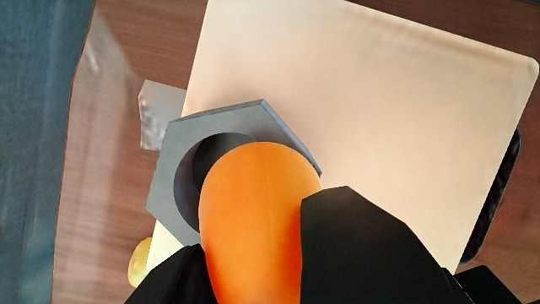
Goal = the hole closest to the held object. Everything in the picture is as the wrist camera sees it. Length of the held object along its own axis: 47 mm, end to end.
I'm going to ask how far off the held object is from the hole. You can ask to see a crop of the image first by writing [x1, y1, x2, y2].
[140, 4, 440, 304]
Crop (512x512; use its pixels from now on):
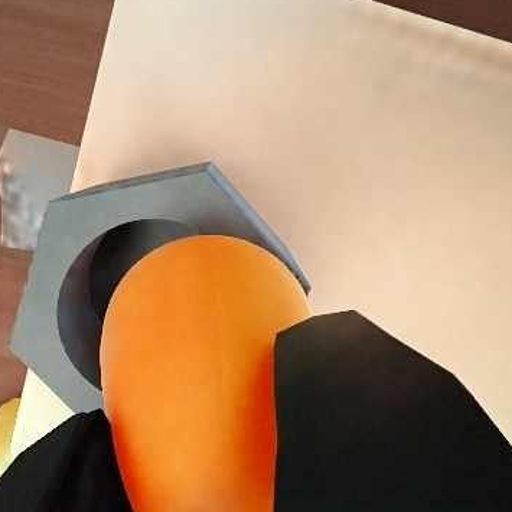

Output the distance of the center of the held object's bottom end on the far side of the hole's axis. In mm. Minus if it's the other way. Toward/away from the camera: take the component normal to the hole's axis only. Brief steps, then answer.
Leading end at (210, 327), hole at (157, 318)
Gap along the axis ≈ 5.6 mm
Pushed straight in, it lands at (210, 318)
Its miss has a component of 12.1 px towards the camera
Scale that way ≈ 5.11 px/mm
Offset = 12.1 / 5.11 = 2.4 mm
=> -2.4

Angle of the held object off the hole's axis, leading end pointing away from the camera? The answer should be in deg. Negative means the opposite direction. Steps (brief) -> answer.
Leading end at (210, 327)
30 mm back along its center line: (222, 452)
If it were straight, that would be at (204, 403)
The difference has a component of 47.2 px away from the camera
At about 7.24 px/mm, that's 47.2 / 7.24 = 6.5 mm
Its tail end leans asin(6.5 / 30) = 13° that way, so its leading end points towards the camera
=> -13

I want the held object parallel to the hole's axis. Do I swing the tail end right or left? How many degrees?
Left, 7 degrees
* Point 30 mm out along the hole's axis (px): (131, 385)
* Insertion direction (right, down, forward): [0.00, -0.19, 0.98]
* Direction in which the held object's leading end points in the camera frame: [-0.07, -0.42, 0.91]
